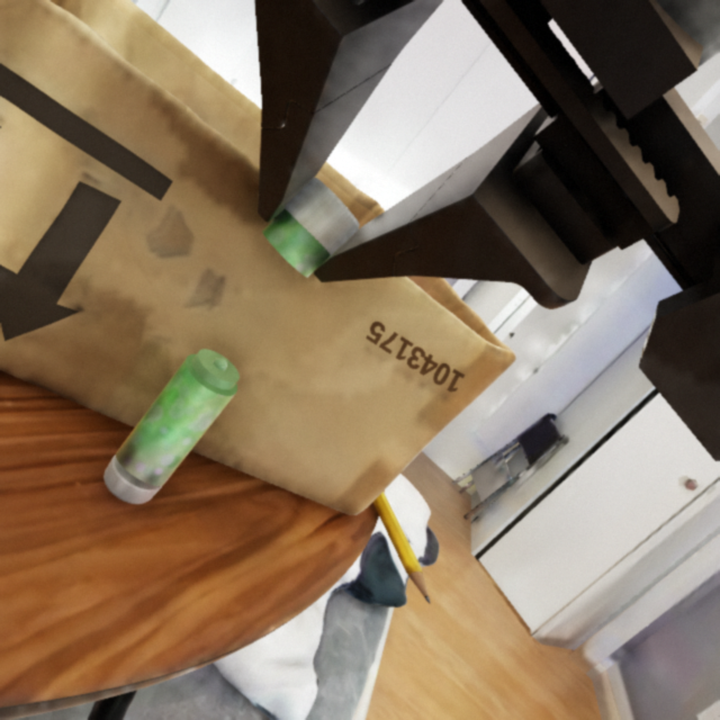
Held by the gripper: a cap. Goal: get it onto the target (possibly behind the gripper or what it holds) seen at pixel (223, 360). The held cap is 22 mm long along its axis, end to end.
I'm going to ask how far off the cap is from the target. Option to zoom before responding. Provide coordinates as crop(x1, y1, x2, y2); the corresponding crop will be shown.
crop(70, 170, 360, 460)
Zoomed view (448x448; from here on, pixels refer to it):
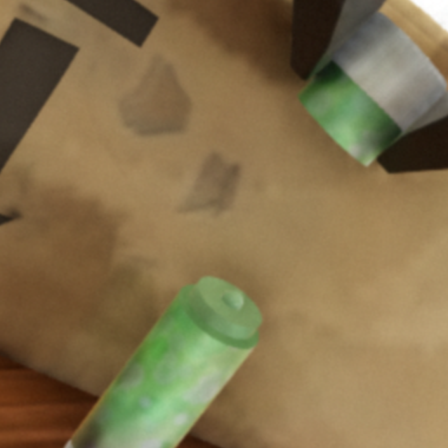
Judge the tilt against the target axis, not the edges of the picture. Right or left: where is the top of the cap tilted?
right
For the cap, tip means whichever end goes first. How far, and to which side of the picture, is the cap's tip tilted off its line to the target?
7.1° to the left
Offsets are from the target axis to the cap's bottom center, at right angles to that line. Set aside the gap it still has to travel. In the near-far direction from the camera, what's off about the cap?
It's too far from the camera.
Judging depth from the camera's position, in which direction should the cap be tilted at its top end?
Toward the camera's position
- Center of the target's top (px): (236, 293)
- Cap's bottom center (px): (332, 130)
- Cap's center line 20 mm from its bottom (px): (409, 55)
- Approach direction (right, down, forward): [-0.64, 0.71, 0.29]
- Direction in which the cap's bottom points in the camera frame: [-0.73, 0.67, 0.14]
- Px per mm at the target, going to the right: 5.1
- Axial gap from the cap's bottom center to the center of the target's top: 38 mm
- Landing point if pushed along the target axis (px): (219, 273)
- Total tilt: 10.2°
